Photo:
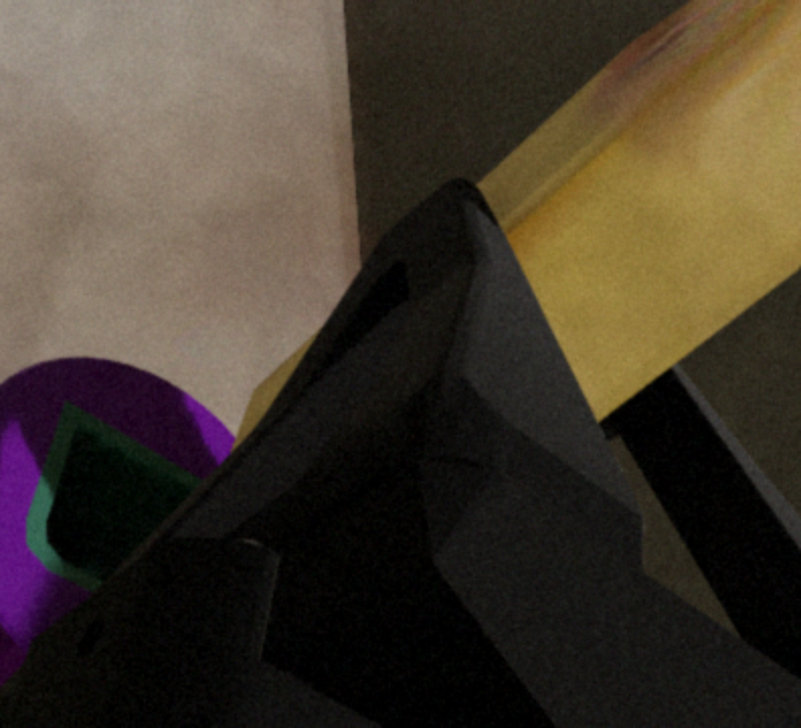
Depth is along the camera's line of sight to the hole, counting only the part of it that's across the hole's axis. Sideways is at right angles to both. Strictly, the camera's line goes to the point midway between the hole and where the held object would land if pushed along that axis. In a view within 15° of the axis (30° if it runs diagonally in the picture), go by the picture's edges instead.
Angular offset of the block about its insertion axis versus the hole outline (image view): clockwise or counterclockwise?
clockwise
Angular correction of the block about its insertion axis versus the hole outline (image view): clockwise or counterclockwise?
counterclockwise
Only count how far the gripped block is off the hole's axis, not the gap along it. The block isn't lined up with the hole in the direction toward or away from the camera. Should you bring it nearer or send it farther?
Nearer
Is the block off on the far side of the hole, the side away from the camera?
Yes
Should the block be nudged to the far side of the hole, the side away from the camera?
No
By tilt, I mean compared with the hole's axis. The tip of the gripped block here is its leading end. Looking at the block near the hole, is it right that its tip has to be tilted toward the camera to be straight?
No
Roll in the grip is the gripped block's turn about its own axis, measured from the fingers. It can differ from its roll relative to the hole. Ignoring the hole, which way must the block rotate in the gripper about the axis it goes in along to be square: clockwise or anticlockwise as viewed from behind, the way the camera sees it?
anticlockwise
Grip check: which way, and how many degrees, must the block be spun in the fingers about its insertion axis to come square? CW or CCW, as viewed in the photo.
CCW 8°
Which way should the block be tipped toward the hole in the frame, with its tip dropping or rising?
rising
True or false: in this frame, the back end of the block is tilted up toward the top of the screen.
True
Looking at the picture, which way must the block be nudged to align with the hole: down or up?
Up
